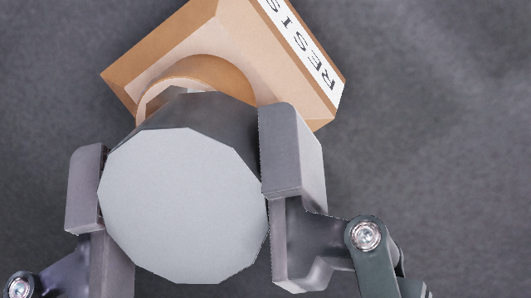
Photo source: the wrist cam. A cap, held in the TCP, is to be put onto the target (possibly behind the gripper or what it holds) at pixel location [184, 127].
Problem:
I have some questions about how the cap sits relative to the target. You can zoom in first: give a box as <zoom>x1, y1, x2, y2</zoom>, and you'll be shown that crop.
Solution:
<zoom>80, 30, 340, 290</zoom>
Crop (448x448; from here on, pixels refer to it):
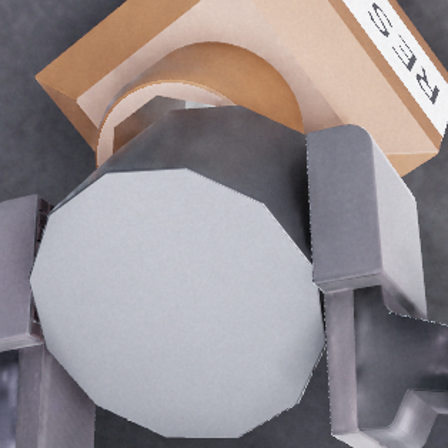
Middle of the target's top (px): [180, 168]
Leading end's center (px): [228, 230]
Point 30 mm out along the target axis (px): [91, 262]
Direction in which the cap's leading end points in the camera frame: [0.20, -0.39, 0.90]
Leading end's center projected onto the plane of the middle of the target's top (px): [236, 219]
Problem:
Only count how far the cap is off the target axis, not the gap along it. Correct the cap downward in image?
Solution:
No
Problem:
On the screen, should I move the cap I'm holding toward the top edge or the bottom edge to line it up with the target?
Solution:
top
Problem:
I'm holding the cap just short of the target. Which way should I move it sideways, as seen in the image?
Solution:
Left.
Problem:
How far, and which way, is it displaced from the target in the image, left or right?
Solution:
7.5 mm right
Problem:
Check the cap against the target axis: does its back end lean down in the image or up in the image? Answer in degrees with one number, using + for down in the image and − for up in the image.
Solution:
1
